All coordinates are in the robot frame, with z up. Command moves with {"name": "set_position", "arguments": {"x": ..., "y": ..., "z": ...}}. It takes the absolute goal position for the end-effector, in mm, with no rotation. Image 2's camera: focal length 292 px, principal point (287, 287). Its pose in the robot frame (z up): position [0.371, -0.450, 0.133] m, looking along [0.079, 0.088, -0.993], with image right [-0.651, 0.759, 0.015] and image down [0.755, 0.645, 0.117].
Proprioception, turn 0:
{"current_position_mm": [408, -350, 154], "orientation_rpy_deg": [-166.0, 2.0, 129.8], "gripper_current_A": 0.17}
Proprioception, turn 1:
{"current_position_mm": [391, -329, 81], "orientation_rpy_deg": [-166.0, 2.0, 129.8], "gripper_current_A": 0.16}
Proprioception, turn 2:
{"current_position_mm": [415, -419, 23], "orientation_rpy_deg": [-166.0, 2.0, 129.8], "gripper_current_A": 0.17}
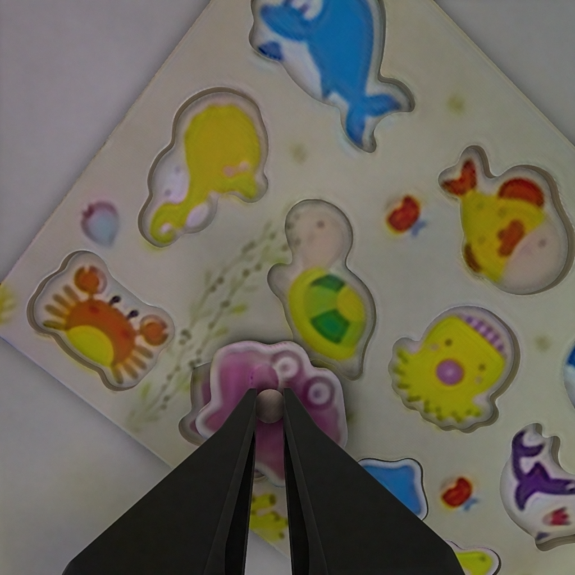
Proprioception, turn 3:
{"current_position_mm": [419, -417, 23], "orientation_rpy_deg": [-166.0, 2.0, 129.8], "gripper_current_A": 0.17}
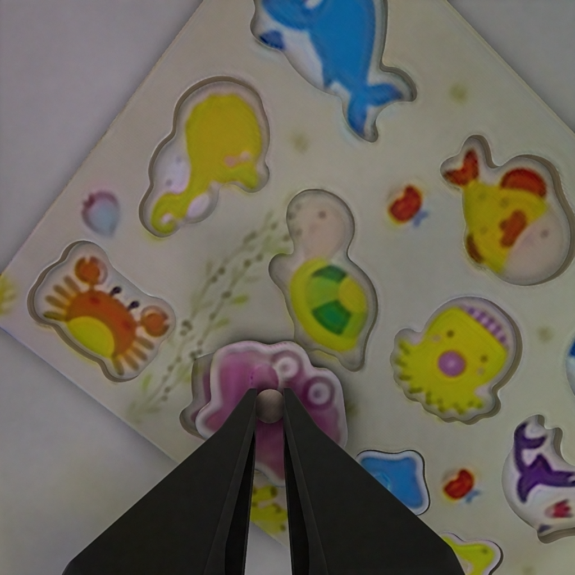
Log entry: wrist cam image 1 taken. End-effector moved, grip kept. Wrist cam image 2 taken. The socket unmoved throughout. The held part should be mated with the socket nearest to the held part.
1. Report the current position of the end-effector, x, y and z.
[419, -417, 23]
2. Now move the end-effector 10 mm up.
{"name": "set_position", "arguments": {"x": 419, "y": -417, "z": 33}}
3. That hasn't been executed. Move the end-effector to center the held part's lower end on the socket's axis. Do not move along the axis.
{"name": "set_position", "arguments": {"x": 432, "y": -420, "z": 23}}
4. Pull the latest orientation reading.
[-166.0, 2.0, 129.8]
